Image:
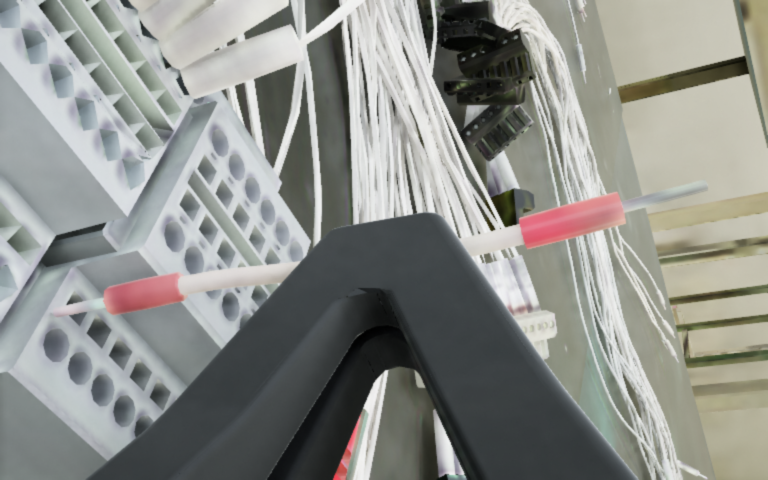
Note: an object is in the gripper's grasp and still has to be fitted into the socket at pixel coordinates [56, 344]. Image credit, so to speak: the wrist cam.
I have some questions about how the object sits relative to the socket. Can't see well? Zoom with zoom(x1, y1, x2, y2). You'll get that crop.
zoom(0, 150, 330, 480)
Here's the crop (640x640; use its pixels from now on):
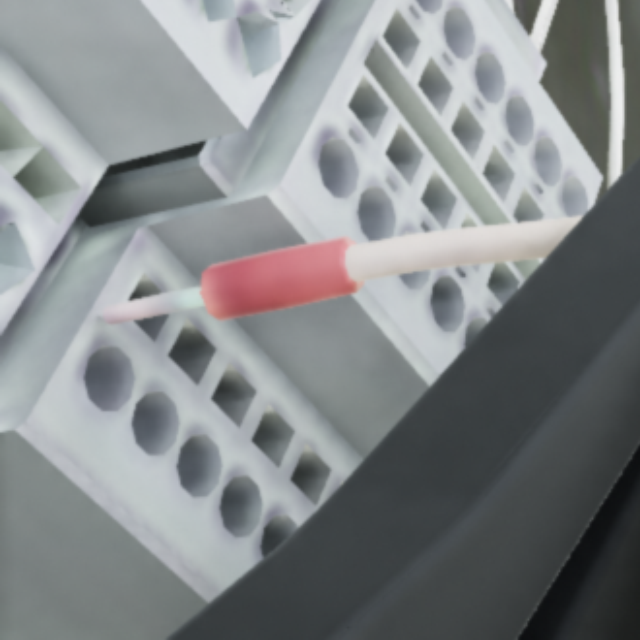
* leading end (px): x=107, y=315
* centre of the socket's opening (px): x=109, y=377
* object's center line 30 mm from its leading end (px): x=519, y=233
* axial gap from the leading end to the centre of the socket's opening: 1.0 mm
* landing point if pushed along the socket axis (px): x=96, y=317
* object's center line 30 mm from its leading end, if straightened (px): x=477, y=242
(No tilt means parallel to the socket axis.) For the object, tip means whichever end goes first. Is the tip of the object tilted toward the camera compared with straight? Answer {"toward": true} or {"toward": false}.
{"toward": true}
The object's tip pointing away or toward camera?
toward
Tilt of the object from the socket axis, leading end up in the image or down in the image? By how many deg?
0 degrees
